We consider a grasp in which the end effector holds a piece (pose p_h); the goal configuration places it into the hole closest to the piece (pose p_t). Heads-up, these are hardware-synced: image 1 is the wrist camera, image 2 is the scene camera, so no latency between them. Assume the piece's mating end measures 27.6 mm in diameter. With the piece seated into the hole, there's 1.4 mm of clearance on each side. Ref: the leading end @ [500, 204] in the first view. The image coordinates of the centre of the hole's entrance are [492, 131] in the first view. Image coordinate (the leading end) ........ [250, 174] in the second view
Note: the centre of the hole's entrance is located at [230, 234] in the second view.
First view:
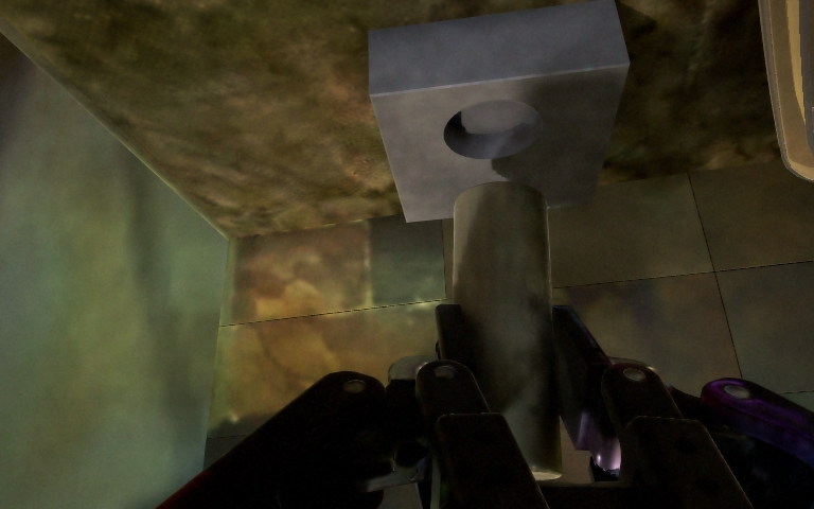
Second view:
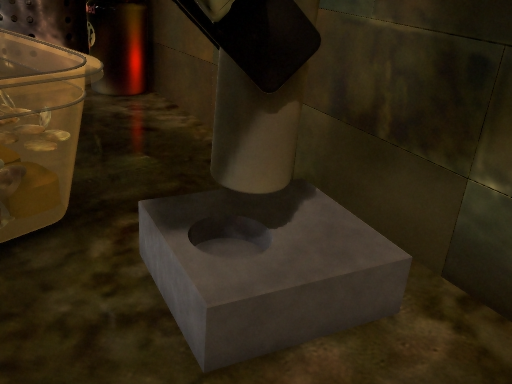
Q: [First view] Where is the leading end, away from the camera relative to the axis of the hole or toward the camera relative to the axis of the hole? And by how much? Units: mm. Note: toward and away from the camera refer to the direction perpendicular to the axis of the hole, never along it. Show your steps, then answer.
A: The first view: leading end at [500, 204], hole at [492, 131]
The second view: leading end at [250, 174], hole at [230, 234]
Let g be the gap along the axis, d the offset away from the first view's camera, and s the offset to the right in the first view
s ≈ -0.4 mm
In the first view it looks 21.6 mm out along the axis: 0.81 g + 0.59 d = 21.6
In the second view it looks 5.3 mm across the axis (right is positive): 0.87 d - 0.49 s = 5.3
Solving: g = 22.4 mm, d = 5.9 mm
Answer: away, 5.9 mm
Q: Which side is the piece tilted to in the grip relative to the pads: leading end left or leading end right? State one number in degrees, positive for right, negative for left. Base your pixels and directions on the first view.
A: 2
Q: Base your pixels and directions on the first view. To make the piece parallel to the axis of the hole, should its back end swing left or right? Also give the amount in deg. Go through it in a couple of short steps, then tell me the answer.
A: Leading end at [500, 204]
50 mm back along its center line: [503, 366]
If it were straight, that would be at [519, 366]
The difference has a component of 15.7 px left
At about 3.78 px/mm, that's 15.7 / 3.78 = 4.2 mm
Its back end leans asin(4.2 / 50) = 5° that way, so its leading end points right
Answer: right, 5°
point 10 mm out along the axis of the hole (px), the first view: [495, 158]
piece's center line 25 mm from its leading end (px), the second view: [258, 105]
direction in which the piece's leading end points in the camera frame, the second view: [-0.11, 0.87, 0.48]
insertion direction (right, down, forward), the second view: [-0.08, 0.91, 0.42]
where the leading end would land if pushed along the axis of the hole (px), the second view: [245, 232]
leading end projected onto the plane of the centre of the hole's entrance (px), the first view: [492, 142]
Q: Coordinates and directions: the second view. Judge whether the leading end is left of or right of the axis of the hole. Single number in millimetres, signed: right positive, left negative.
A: 5.3
